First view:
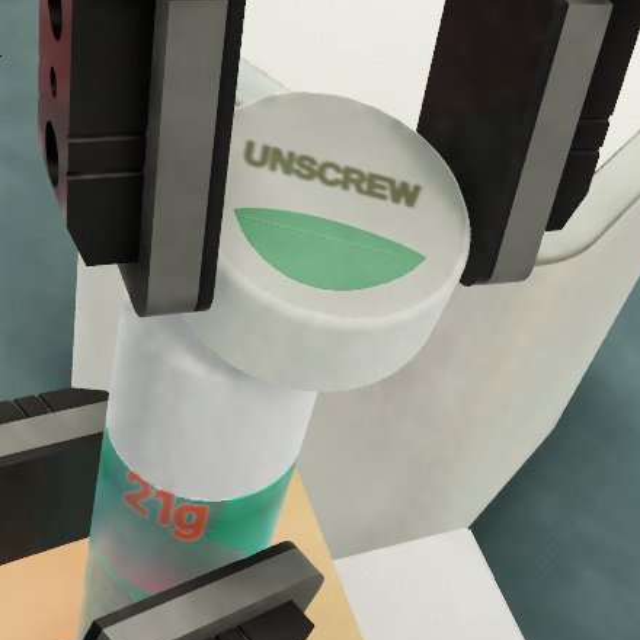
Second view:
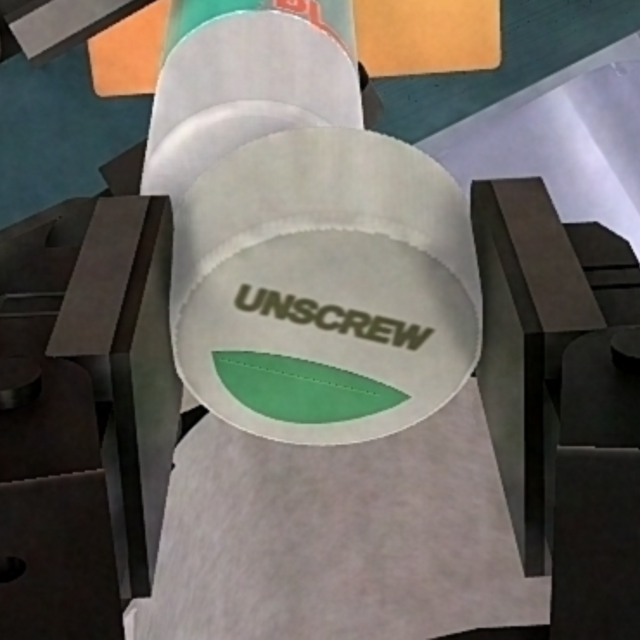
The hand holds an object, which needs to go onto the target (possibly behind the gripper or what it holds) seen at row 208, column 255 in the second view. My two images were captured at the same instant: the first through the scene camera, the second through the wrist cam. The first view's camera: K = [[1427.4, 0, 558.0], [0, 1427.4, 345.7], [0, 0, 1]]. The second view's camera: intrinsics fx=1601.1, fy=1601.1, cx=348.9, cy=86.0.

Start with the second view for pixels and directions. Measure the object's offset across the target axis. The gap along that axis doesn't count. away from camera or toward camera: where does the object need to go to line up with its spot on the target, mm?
toward camera, 1.5 mm

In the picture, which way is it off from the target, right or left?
right

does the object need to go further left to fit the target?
yes

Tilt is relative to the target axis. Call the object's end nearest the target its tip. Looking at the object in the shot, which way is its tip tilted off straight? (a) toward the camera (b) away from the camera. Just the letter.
a

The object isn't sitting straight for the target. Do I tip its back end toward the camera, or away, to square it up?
Toward

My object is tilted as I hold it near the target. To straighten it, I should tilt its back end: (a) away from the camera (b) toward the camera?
b
